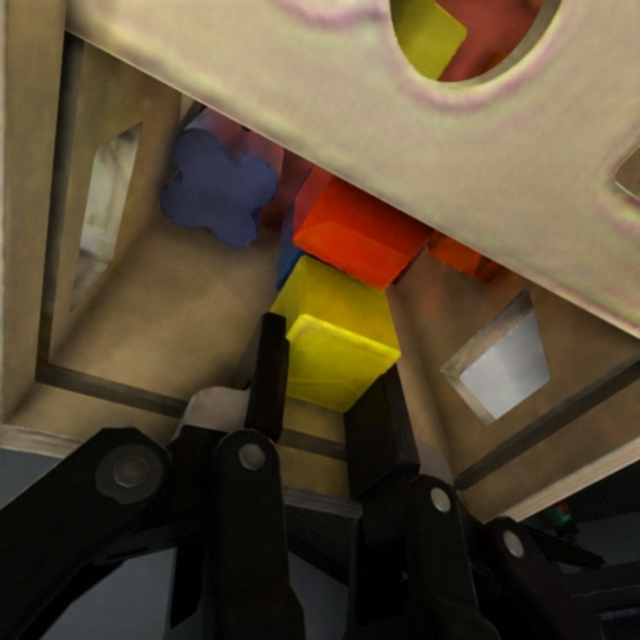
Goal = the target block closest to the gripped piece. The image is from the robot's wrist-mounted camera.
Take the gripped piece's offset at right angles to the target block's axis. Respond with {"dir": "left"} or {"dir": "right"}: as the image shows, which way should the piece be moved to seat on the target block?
{"dir": "right"}
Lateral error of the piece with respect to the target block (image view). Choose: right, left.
Left
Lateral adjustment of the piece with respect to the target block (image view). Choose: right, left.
Right
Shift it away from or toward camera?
Toward
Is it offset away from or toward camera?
Away
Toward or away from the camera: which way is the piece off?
Away from the camera
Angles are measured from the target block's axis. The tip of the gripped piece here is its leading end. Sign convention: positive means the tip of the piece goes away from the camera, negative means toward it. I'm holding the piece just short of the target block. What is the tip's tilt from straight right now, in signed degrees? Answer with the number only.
-2
